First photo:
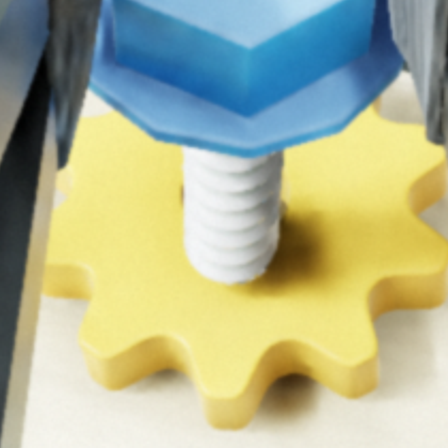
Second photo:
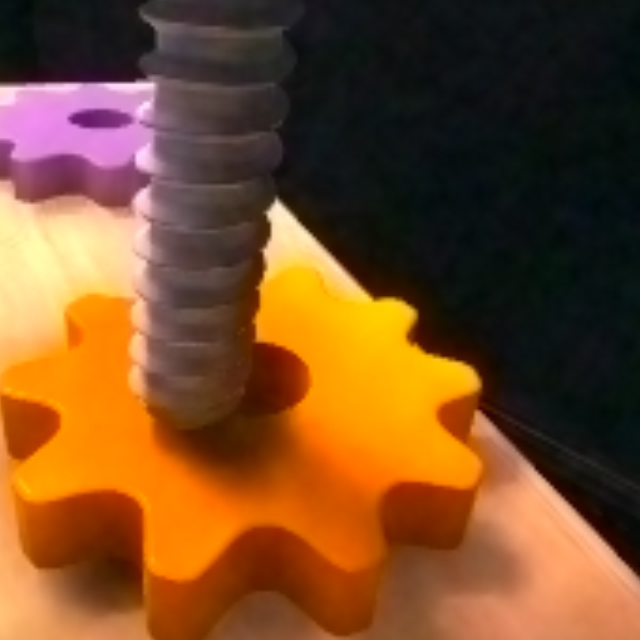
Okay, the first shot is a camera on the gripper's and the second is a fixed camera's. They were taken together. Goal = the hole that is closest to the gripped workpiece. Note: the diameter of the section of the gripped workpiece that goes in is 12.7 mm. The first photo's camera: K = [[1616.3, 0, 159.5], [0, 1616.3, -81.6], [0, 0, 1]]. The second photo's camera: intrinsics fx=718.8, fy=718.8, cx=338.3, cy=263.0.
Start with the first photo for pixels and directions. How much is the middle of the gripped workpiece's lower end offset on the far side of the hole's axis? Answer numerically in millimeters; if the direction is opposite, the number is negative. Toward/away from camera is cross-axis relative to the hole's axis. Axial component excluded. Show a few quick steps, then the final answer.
The first photo: bottom at [231, 243], hole at [235, 192]
The second photo: bottom at [194, 392], hole at [252, 375]
Let g be the gap along the axis, d the offset away from the first photo's camera, and s the offset to the right in the first photo
s ≈ -1.5 mm
In the first photo it looks -5.9 mm out along the axis: 0.52 g + 0.86 d + 0.01 s = -5.9
In the second photo it looks -2.0 mm out along the axis: 0.79 g + 0.49 d - 0.38 s = -2.0
Solving: g = 1.6 mm, d = -7.8 mm
Answer: -7.8
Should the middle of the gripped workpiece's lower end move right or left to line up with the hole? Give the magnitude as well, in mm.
1.5 mm right
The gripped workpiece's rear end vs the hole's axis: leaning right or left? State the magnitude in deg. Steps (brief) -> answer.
Bottom at [231, 243]
30 mm back along its center line: [235, 102]
If it were straight, that would be at [208, 103]
The difference has a component of 26.5 px right
At about 9.43 px/mm, that's 26.5 / 9.43 = 2.8 mm
Its rear end leans asin(2.8 / 30) = 5° that way, so its bottom points left
Answer: 5 deg right
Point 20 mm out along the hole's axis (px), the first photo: [221, 101]
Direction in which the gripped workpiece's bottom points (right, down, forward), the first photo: [0.02, 0.65, 0.76]
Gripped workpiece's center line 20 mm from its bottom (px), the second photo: [209, 228]
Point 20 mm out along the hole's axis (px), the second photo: [261, 216]
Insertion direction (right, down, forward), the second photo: [-0.10, 0.87, 0.48]
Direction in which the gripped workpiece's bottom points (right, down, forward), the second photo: [-0.17, 0.83, 0.53]
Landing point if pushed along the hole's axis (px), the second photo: [193, 404]
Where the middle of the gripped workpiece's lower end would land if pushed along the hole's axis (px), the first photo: [232, 249]
